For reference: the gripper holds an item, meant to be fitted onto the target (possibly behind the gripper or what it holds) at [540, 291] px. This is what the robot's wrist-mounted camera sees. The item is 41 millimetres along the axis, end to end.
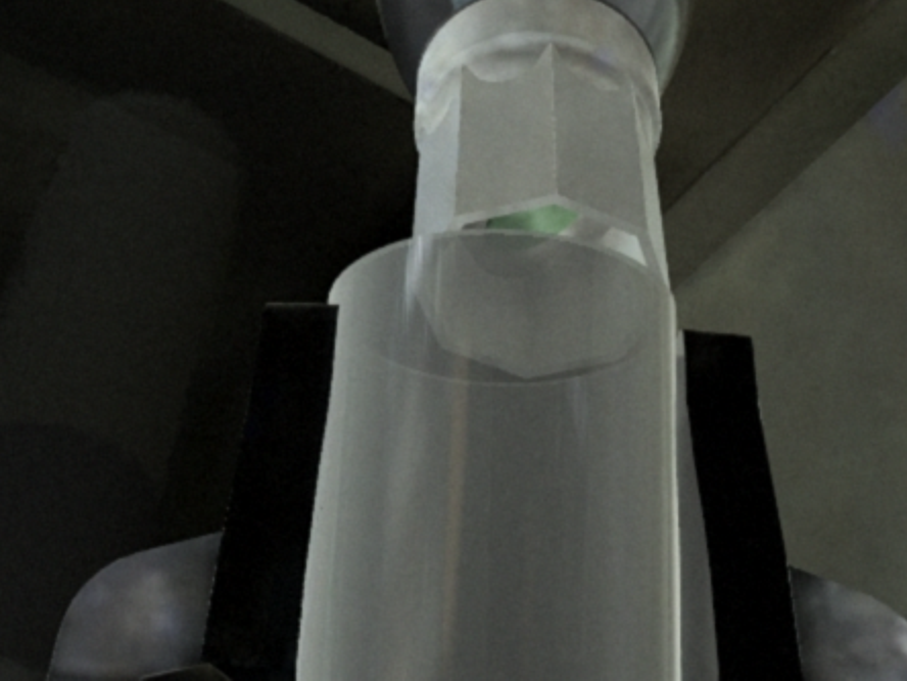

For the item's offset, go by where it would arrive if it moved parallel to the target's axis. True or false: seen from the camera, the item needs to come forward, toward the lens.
False
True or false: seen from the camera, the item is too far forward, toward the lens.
True
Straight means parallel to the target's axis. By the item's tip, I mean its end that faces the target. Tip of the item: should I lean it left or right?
Left.
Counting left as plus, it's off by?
4.1 mm
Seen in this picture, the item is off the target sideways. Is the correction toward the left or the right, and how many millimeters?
Toward the right, 4.1 mm
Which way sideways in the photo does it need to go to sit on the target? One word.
right
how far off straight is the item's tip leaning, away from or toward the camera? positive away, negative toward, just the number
-16.6°
